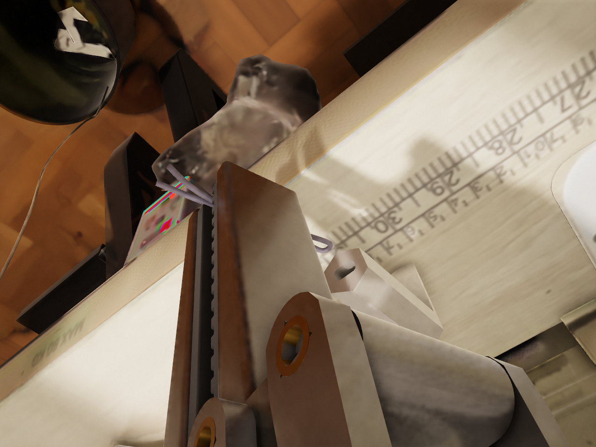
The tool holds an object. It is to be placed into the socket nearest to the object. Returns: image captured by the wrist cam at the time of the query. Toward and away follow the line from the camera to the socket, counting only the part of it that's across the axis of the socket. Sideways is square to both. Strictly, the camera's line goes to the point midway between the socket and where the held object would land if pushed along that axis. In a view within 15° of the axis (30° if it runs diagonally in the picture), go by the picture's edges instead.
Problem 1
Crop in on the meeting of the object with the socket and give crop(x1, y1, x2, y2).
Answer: crop(290, 200, 390, 300)
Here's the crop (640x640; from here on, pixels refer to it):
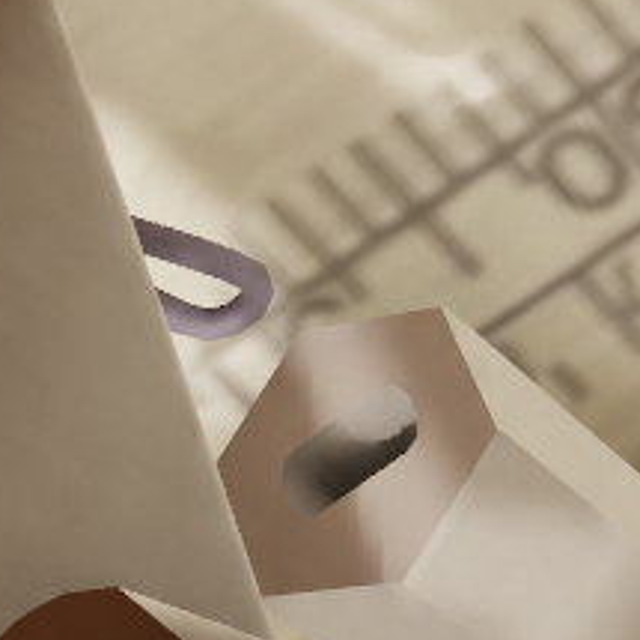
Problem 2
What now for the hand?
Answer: Swing the object's rear end 15 degrees up in the image and 15 degrees towards the camera, pivoting on its leading end. Move the object 2.4 mm down in the image and 1.2 mm towards the camera. Then push it straight in.
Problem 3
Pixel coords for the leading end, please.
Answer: (263, 313)
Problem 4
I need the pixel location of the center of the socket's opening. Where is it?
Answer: (349, 451)
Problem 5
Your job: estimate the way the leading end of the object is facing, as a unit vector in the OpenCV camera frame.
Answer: [0.85, 0.35, 0.40]
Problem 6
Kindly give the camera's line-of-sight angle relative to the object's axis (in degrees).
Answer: 62 degrees
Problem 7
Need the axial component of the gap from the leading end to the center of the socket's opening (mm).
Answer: 8.5 mm
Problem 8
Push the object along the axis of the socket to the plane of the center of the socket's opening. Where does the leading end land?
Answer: (366, 397)
